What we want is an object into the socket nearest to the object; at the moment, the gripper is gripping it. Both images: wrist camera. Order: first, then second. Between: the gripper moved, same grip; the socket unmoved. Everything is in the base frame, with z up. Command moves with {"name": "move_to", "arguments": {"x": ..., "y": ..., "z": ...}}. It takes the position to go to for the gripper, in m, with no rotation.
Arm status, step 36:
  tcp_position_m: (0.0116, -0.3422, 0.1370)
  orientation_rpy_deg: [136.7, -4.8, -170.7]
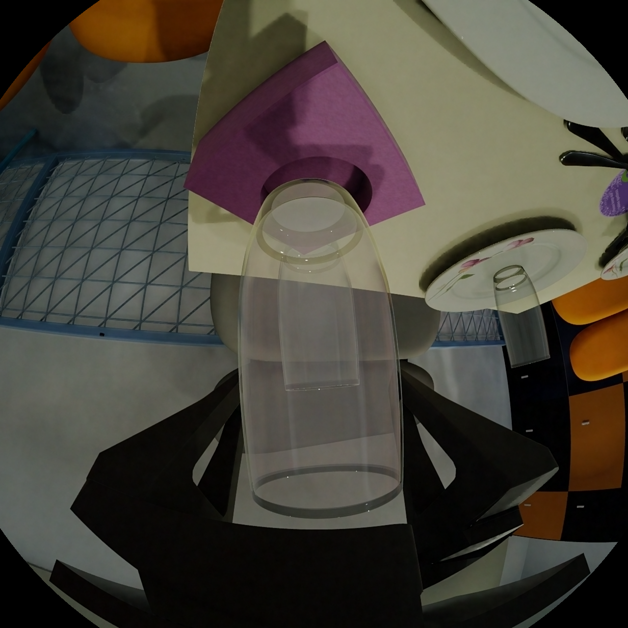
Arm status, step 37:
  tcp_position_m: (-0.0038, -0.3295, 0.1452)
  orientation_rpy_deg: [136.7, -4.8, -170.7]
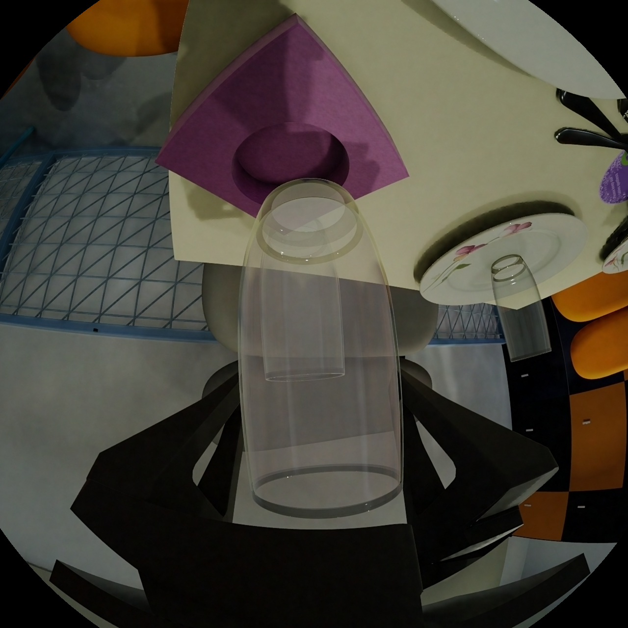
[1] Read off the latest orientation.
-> [136.7, -4.8, -170.7]
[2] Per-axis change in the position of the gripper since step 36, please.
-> (-0.0154, 0.0127, 0.0082)
